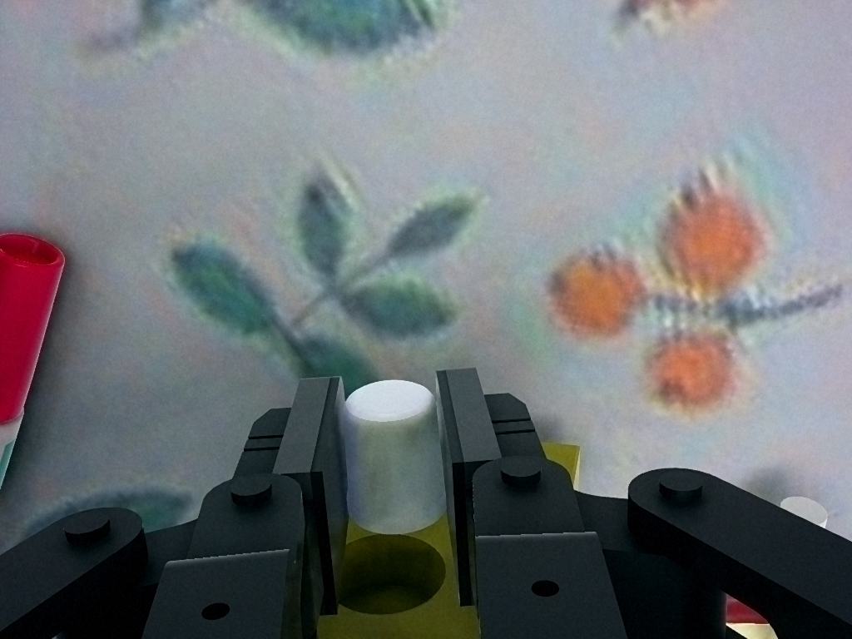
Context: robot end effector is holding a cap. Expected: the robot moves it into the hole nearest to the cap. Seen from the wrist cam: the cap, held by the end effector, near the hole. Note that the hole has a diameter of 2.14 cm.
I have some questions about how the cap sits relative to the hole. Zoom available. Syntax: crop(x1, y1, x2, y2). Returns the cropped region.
crop(220, 229, 630, 639)
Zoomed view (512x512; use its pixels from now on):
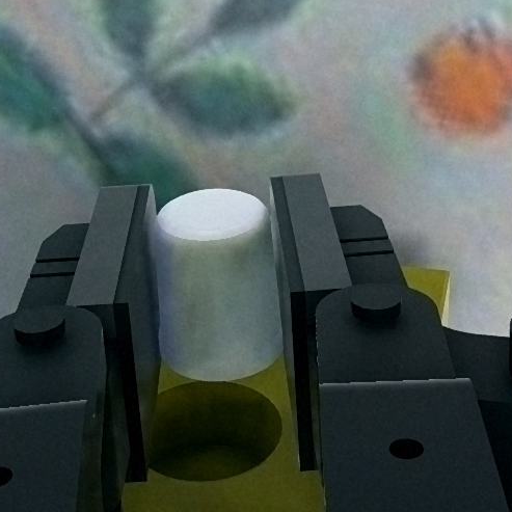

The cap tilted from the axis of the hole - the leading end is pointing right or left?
Right

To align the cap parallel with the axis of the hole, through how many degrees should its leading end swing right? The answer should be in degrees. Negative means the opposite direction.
-2

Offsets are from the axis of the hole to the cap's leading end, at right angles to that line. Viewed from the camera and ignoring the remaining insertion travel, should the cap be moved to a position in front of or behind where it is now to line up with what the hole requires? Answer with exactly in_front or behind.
behind

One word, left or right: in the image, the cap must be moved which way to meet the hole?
left

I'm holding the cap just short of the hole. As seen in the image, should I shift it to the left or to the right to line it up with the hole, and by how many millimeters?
To the left, 2.9 mm

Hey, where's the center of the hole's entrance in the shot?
(205, 427)

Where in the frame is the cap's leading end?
(222, 344)

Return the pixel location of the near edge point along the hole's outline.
(208, 481)

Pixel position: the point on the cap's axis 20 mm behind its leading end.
(210, 209)

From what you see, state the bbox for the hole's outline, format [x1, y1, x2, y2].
[129, 380, 281, 481]

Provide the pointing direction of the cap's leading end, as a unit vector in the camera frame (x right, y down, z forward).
[0.06, 0.92, 0.39]

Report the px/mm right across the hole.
7.2

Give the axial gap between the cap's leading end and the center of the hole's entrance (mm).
16.1 mm

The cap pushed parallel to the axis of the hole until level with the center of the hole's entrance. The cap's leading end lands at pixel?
(227, 441)

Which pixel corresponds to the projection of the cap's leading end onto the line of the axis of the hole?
(200, 331)

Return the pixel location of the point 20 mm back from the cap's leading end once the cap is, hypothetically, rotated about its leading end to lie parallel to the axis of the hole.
(216, 210)
